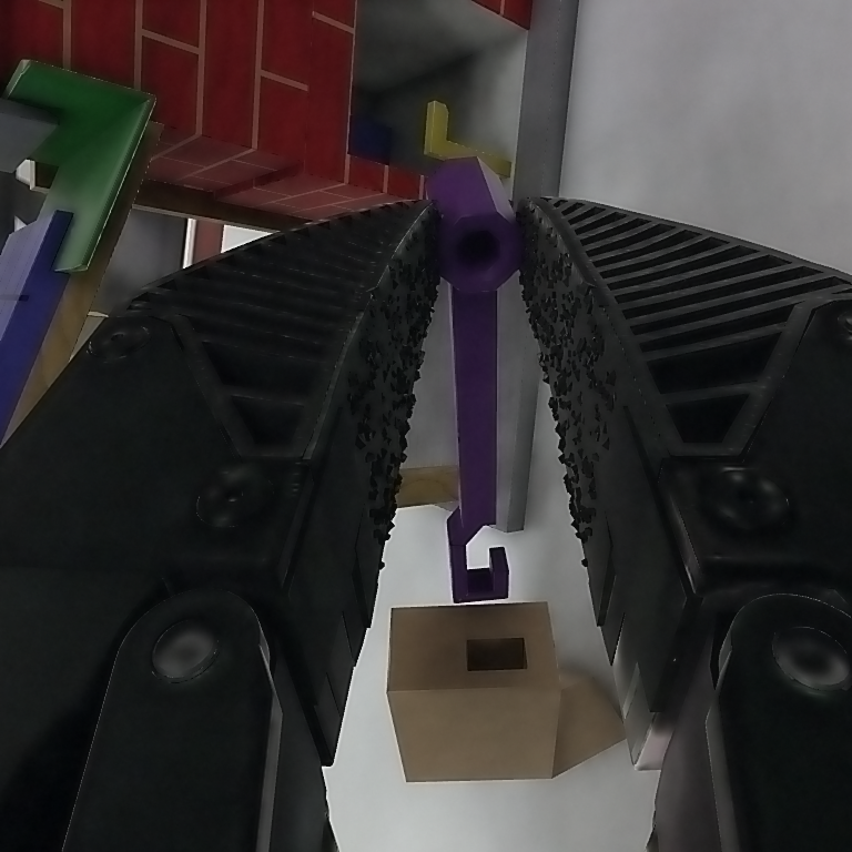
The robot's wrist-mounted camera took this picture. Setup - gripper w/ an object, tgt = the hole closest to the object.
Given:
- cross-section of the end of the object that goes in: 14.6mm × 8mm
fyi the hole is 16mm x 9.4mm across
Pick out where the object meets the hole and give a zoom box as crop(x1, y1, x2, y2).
crop(290, 420, 630, 760)
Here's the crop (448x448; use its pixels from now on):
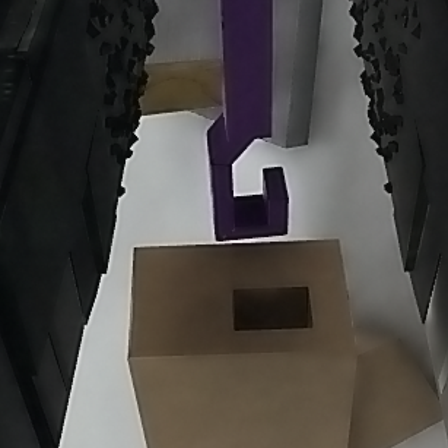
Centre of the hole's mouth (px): (271, 308)
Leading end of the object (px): (249, 222)
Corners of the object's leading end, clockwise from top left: (211, 209), (281, 202), (288, 235), (215, 242)
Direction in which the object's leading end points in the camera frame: [0.07, 0.75, 0.66]
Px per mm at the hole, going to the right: 4.9
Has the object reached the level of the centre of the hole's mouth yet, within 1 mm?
No
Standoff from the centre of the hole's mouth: 14.0 mm
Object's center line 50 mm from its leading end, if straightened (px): (242, 39)
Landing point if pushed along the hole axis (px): (250, 262)
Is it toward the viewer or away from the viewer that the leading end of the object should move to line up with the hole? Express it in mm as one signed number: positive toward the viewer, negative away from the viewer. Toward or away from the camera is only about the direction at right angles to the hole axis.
10.8
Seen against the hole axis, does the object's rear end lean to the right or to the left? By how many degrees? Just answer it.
Right, 1°
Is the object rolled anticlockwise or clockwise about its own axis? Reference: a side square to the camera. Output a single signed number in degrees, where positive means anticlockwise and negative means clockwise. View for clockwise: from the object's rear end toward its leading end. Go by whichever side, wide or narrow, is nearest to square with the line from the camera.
6
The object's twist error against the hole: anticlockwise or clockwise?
The twist error is anticlockwise.
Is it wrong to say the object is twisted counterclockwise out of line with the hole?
No
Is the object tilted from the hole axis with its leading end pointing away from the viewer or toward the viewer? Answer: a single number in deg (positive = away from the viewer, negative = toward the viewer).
1
